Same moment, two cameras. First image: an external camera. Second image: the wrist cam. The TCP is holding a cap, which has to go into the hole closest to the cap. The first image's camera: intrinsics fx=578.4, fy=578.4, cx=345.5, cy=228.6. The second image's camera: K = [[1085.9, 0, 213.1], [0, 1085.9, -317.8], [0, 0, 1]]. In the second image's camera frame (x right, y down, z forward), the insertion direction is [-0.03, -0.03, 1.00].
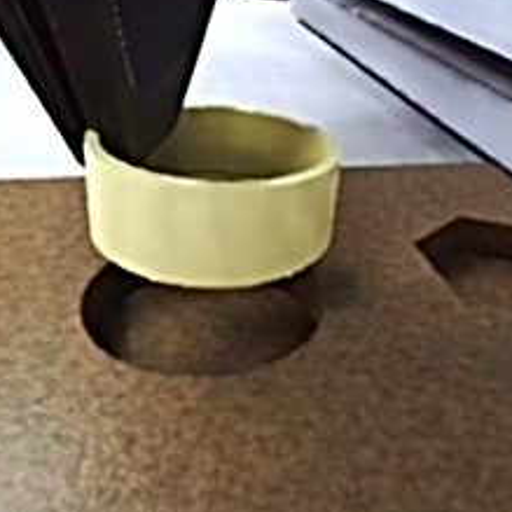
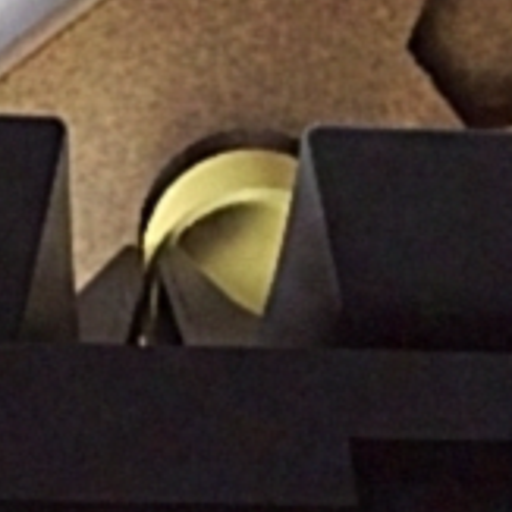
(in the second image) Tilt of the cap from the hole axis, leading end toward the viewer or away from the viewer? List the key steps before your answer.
Leading end at (251, 255)
10 mm back along its center line: (256, 294)
If it were straight, that would be at (256, 297)
The difference has a component of 3.1 px toward the viewer
At about 7.33 px/mm, that's 3.1 / 7.33 = 0.4 mm
Its rear end leans asin(0.4 / 10) = 2° that way, so its leading end points away from the viewer
Answer: away
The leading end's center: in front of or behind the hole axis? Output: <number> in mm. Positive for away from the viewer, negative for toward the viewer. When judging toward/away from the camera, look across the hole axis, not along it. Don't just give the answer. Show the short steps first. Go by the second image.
The second image: leading end at (251, 255), hole at (247, 235)
The first image: leading end at (216, 230), hole at (208, 293)
Let g be the gap along the axis, d the offset away from the second image's camera, and s the offset to the right in the second image
s ≈ 0.2 mm
In the second image it looks 2.6 mm out along the axis: 0.48 g + 0.87 d = 2.6
In the first image it looks 8.6 mm out along the axis: 0.81 g - 0.54 d - 0.22 s = 8.6
Solving: g = 9.3 mm, d = -2.1 mm
Answer: -2.1
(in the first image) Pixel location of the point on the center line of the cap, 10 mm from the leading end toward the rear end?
(218, 160)
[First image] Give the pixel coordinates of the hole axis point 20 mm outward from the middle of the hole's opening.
(209, 161)
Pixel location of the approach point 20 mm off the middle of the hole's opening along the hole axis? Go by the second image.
(257, 316)
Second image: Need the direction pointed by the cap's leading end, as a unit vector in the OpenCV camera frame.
[-0.03, 0.01, 1.00]
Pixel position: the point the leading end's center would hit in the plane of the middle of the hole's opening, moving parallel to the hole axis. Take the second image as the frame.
(247, 221)
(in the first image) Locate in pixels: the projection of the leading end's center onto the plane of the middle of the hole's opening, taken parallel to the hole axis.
(215, 285)
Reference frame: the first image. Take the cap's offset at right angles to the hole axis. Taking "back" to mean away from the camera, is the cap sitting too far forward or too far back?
too far back
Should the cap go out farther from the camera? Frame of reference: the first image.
No
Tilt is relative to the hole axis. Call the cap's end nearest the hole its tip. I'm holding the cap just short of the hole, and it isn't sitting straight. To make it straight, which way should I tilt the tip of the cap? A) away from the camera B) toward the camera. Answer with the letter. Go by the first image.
A
